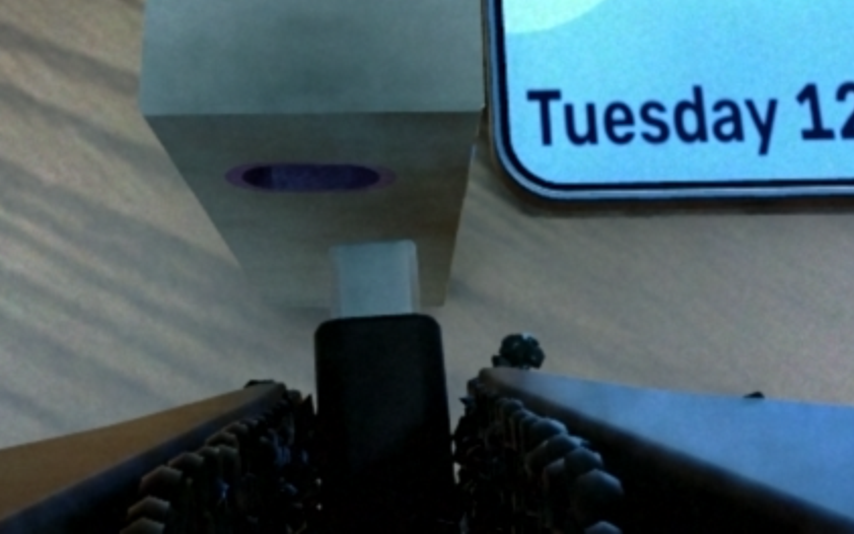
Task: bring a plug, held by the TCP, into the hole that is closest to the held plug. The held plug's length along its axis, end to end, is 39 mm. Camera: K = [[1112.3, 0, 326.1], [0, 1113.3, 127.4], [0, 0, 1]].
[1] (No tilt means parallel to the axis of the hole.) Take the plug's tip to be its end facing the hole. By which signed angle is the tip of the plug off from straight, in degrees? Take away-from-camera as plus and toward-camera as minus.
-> +6°

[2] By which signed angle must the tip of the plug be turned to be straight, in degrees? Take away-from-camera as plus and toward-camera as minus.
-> -6°

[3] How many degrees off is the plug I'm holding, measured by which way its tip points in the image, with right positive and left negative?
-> -3°

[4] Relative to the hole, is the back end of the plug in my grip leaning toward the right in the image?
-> Yes

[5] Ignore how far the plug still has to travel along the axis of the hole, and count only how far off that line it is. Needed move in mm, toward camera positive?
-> 3.1 mm

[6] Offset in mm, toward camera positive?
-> -3.1 mm

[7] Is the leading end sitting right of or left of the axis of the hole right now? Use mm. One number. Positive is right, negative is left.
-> 5.7

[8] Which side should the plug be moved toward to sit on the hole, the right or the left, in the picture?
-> left

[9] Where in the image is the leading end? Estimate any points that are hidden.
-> [371, 244]

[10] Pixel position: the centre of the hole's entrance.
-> [310, 177]

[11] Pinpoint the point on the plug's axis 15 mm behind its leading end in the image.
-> [382, 404]

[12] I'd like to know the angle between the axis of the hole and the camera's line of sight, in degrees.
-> 73

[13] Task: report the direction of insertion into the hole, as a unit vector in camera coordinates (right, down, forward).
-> [0.01, -0.94, 0.33]

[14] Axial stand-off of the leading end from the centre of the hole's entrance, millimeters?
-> 5.7 mm

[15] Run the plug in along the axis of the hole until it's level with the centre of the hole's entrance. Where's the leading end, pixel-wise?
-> [371, 187]

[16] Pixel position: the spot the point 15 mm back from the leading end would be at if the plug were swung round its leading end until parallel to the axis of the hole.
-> [371, 407]
